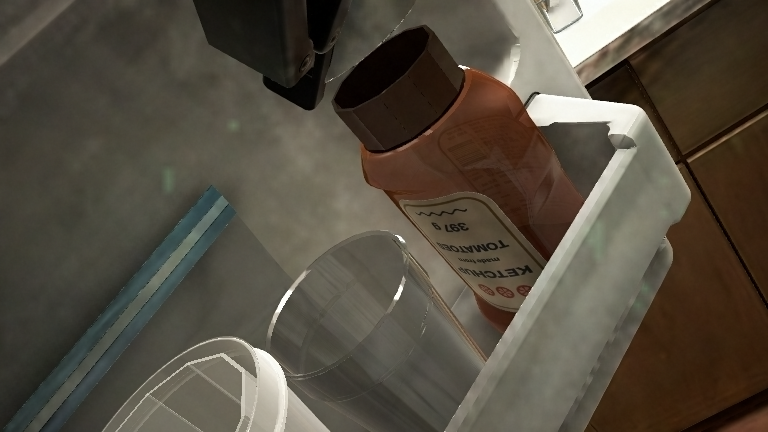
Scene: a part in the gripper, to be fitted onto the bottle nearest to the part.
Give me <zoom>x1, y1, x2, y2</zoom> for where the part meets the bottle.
<zoom>210, 0, 470, 260</zoom>
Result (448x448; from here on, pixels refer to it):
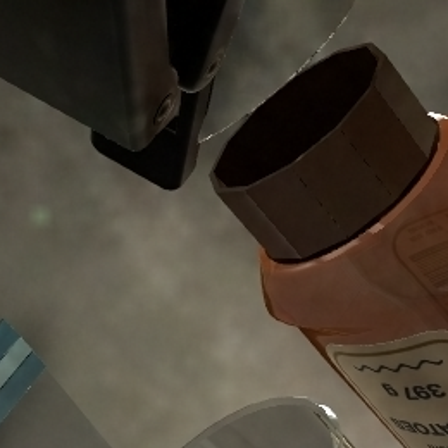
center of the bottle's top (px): (293,115)
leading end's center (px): (255,63)
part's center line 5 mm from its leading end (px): (240,44)
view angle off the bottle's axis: 72 degrees
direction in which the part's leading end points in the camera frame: [0.60, 0.66, 0.45]
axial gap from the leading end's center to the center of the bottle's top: 15 mm
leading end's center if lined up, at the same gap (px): (250,62)
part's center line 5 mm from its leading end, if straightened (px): (240,44)
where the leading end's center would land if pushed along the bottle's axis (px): (299,117)
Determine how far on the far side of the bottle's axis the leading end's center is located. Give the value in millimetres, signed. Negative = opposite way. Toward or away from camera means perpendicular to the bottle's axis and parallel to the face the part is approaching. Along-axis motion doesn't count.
-3
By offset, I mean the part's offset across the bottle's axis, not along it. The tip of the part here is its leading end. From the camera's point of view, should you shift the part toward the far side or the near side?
The far side
